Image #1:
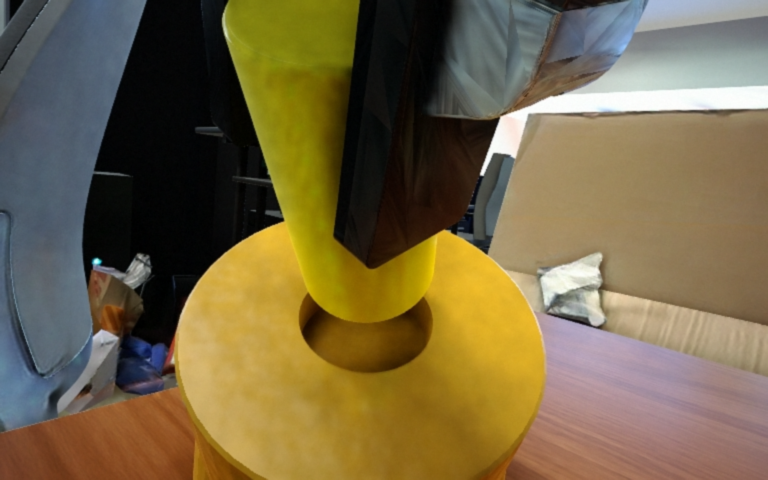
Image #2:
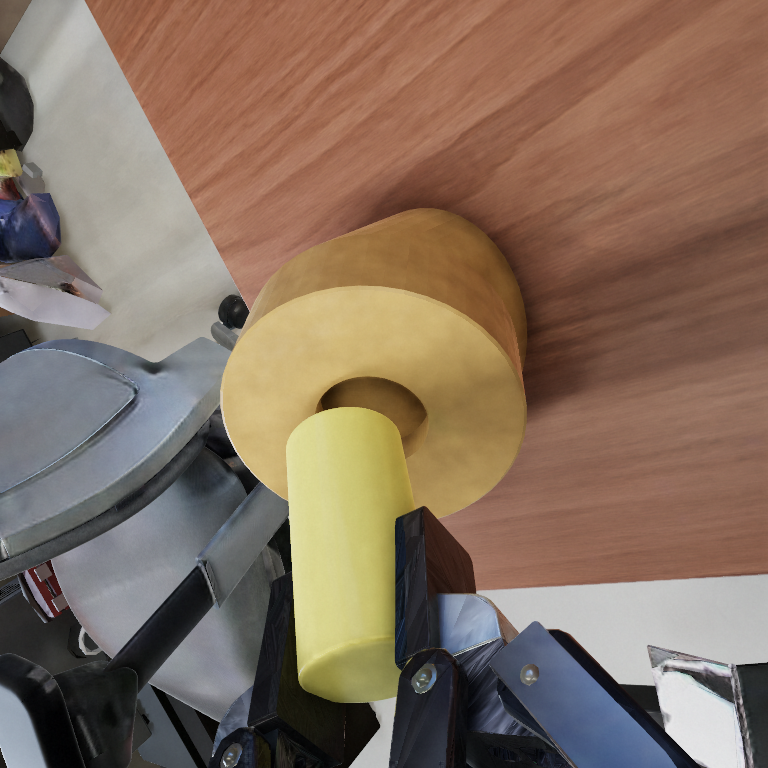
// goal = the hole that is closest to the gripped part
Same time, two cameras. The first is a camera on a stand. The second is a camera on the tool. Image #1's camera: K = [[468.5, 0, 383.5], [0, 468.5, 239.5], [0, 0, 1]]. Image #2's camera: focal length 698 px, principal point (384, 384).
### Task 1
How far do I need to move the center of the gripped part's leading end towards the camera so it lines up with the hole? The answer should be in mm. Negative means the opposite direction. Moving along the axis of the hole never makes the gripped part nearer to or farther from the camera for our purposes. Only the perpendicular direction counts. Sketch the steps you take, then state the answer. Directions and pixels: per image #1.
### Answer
Image #1: leading end at (368, 264), hole at (366, 315)
Image #2: leading end at (343, 445), hole at (371, 423)
Let g be the gap along the axis, d the offset away from image #1's camera, and s the offset to the right in image #1
s ≈ -0.8 mm
In image #1 it looks 11.4 mm out along the axis: 0.66 g + 0.75 d = 11.4
In image #2 it looks -6.3 mm across the axis (right is positive): -1.0 d + 0.07 s = -6.3
Solving: g = 10.2 mm, d = 6.2 mm
Answer: +6.2
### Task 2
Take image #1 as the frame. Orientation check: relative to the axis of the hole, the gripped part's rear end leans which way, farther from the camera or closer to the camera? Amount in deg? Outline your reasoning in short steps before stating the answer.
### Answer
If it were straight, the gripped part would be seen about 47° from end-on
It's seen about 34° from end-on
Its rear end leans 47 - 34 = 13° closer to the camera, so its leading end points farther from the camera
Answer: closer, 13°
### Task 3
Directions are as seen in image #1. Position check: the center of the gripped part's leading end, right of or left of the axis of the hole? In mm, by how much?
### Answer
left, 0.8 mm
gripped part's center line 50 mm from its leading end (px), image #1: (351, 70)
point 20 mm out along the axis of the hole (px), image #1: (373, 250)
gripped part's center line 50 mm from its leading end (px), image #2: (367, 626)
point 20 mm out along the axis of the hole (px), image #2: (364, 474)
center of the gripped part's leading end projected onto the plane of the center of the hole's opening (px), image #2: (348, 420)
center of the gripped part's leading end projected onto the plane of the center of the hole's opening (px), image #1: (365, 295)
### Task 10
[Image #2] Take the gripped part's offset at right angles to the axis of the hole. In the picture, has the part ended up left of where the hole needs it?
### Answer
Yes
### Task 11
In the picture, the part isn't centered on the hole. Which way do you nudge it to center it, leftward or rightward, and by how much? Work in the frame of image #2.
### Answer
Rightward, 6.3 mm
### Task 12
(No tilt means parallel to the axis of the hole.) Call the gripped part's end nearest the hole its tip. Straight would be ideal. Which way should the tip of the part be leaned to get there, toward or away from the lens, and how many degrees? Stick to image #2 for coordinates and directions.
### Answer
Away from the lens, 7°
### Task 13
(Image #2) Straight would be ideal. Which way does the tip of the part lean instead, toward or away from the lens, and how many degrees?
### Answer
Toward the lens, 7°
